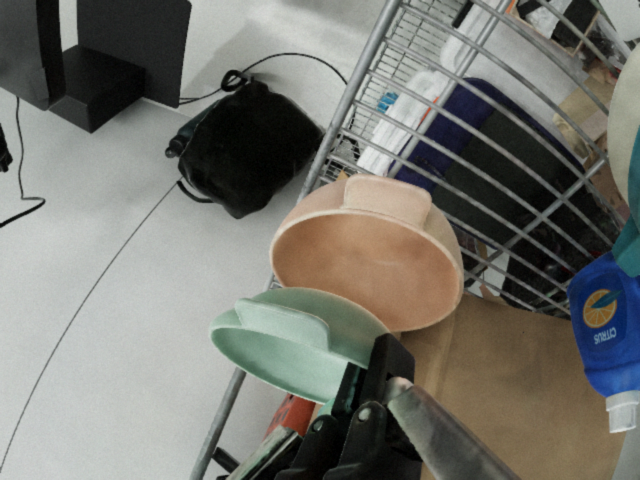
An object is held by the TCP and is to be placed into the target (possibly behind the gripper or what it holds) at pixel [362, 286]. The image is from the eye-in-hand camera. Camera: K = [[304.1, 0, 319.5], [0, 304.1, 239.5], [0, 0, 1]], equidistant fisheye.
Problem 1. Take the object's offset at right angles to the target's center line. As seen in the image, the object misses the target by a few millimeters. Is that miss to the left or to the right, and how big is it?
To the left, 15 mm

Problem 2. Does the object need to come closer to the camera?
Yes.

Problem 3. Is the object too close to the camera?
No.

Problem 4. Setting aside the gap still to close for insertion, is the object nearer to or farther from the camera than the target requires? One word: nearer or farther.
farther
